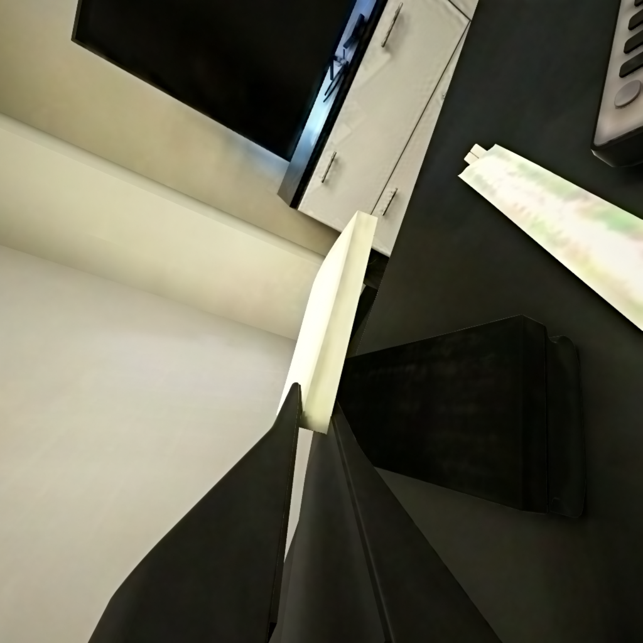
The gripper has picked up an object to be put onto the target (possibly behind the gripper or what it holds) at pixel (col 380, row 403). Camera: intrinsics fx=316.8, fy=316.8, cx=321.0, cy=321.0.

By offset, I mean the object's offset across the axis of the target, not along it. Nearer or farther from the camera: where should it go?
nearer

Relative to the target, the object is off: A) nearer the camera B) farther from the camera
B

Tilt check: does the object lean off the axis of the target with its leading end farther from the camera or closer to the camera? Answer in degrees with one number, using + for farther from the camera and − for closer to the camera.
-12

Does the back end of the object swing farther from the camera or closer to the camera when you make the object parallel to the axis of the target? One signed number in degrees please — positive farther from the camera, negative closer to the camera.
-12

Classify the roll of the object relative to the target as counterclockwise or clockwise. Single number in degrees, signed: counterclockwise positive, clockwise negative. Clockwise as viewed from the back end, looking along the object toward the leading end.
-3

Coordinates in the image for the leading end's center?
[328, 336]

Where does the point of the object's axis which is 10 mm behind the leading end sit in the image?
[306, 330]

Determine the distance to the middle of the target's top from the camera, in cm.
14.9 cm

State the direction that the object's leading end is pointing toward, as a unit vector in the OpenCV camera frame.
[0.94, 0.30, 0.15]

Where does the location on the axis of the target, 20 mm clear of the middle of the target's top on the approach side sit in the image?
[341, 393]

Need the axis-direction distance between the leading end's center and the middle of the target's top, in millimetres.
29.7 mm

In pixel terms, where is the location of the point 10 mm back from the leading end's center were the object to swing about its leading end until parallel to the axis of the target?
[307, 330]

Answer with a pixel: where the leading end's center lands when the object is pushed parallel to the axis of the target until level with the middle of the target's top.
[382, 355]
